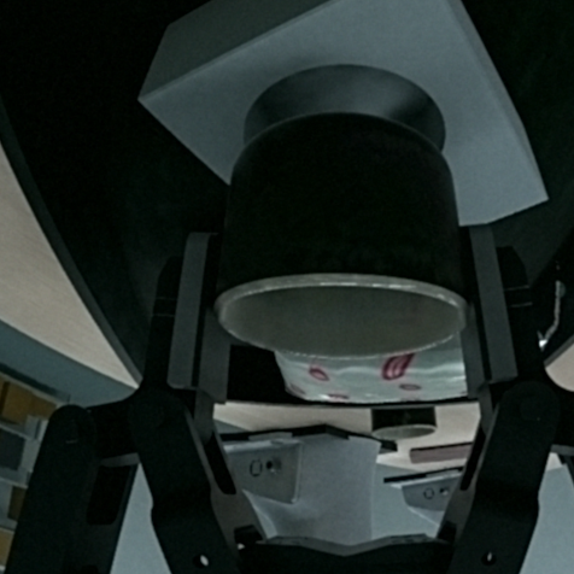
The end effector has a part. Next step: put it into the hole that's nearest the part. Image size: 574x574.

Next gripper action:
Swing the part's tail end 5 degrees to the near side, pivoting on its leading end. Move the part 0.8 mm right and 2.9 mm to the far side. Then push it straight in.
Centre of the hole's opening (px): x=344, y=143
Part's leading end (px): x=342, y=169
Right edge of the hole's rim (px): x=446, y=140
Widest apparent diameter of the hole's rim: 202 px
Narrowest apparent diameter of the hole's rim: 139 px
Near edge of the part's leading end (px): x=340, y=105
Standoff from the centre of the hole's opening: 12.2 mm
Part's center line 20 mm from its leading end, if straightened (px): x=343, y=232
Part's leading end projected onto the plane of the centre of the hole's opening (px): x=341, y=136
